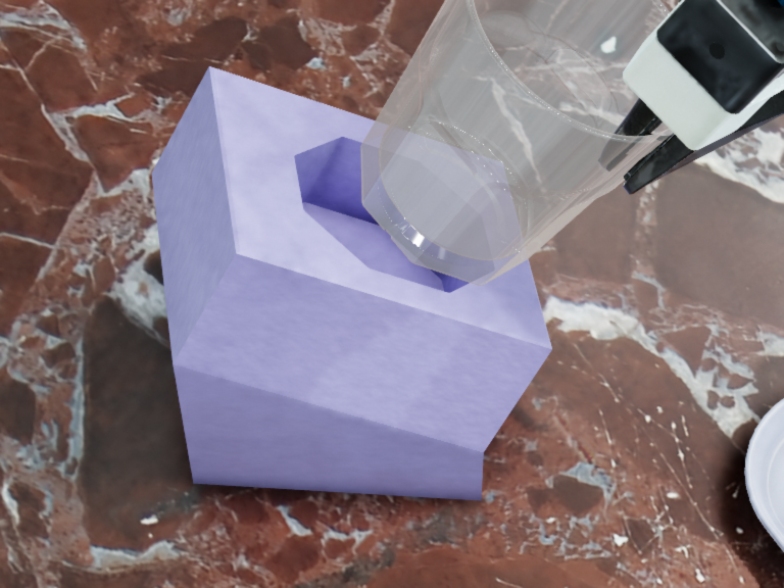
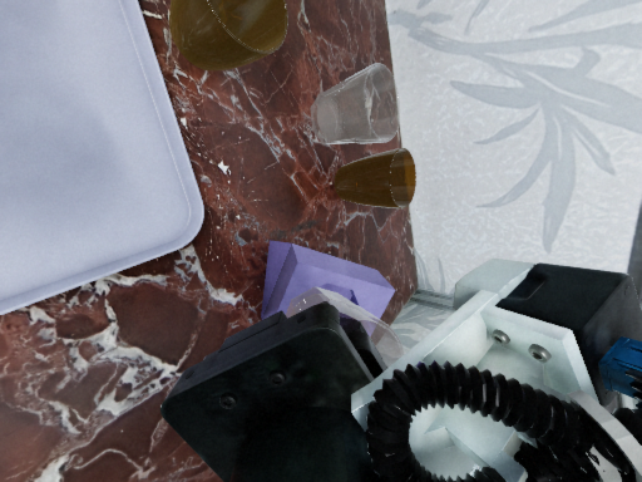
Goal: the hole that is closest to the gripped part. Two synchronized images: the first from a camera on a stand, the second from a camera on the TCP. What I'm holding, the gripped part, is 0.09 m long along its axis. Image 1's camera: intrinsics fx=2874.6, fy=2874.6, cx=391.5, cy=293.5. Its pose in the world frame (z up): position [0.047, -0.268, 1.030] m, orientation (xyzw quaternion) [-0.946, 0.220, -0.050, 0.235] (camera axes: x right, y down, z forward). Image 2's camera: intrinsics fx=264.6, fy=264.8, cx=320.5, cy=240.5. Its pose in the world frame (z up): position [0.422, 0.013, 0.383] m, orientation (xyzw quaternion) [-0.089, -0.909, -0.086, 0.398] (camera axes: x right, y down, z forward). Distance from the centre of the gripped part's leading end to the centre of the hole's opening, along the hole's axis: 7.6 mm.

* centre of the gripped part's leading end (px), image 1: (441, 205)
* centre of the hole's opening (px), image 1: (394, 213)
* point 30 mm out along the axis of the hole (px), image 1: (436, 144)
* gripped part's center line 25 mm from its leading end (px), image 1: (479, 159)
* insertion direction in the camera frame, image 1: [-0.45, 0.72, 0.53]
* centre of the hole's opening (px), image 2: (326, 315)
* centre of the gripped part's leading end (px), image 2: (315, 318)
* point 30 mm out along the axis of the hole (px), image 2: (334, 335)
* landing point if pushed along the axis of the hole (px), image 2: (314, 313)
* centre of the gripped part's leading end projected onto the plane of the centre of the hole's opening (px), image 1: (431, 222)
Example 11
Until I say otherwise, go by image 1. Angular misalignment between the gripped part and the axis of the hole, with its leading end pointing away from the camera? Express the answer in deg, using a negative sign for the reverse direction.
10.6
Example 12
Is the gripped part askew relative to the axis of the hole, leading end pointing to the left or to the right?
left
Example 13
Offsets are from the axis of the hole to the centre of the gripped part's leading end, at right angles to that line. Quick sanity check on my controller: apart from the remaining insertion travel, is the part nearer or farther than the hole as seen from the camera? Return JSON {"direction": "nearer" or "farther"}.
{"direction": "farther"}
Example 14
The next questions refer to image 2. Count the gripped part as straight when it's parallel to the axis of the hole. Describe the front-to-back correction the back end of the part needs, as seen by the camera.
Leaning away from the camera
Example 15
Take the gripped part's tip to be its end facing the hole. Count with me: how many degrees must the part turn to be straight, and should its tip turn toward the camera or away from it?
9.9 degrees, toward the camera.
